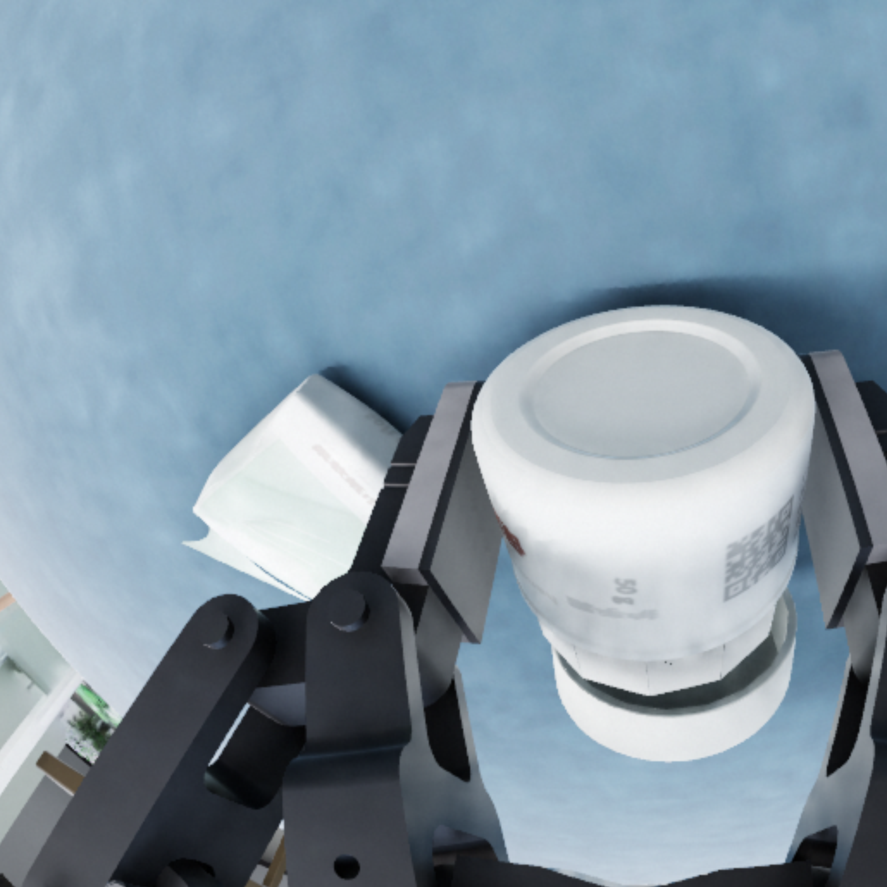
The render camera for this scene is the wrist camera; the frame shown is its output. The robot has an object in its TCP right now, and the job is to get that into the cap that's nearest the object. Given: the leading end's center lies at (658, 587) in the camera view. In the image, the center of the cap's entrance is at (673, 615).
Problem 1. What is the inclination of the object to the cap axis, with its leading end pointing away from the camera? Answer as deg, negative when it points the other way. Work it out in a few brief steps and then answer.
Leading end at (658, 587)
30 mm back along its center line: (648, 477)
If it were straight, that would be at (652, 460)
The difference has a component of 14.6 px nearer to the camera
At about 3.51 px/mm, that's 14.6 / 3.51 = 4.2 mm
Its rear end leans asin(4.2 / 30) = 8° that way, so its leading end points further from the camera
=> 8

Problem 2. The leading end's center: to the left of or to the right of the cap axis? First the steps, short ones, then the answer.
Leading end at (658, 587), cap at (673, 615)
Gap along the axis ≈ 12.9 mm
Pushed straight in, it lands at (659, 629)
Its miss has a component of 14.2 px to the left
Scale that way ≈ 4.84 px/mm
Offset = 14.2 / 4.84 = 2.9 mm
=> left

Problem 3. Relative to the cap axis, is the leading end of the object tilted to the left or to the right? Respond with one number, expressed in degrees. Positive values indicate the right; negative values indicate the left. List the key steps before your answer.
Leading end at (658, 587)
30 mm back along its center line: (648, 477)
If it were straight, that would be at (652, 460)
The difference has a component of 3.9 px to the left
At about 6.23 px/mm, that's 3.9 / 6.23 = 0.6 mm
Its rear end leans asin(0.6 / 30) = 1° that way, so its leading end points to the right
=> 1

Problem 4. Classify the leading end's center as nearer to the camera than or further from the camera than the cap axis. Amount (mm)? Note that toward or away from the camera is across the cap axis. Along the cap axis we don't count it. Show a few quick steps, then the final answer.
Leading end at (658, 587), cap at (673, 615)
Gap along the axis ≈ 12.9 mm
Pushed straight in, it lands at (659, 629)
Its miss has a component of 13.7 px nearer to the camera
Scale that way ≈ 3.53 px/mm
Offset = 13.7 / 3.53 = 3.9 mm
=> nearer, 3.9 mm
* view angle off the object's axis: 36°
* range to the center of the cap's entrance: 12.8 cm
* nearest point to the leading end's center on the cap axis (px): (673, 573)
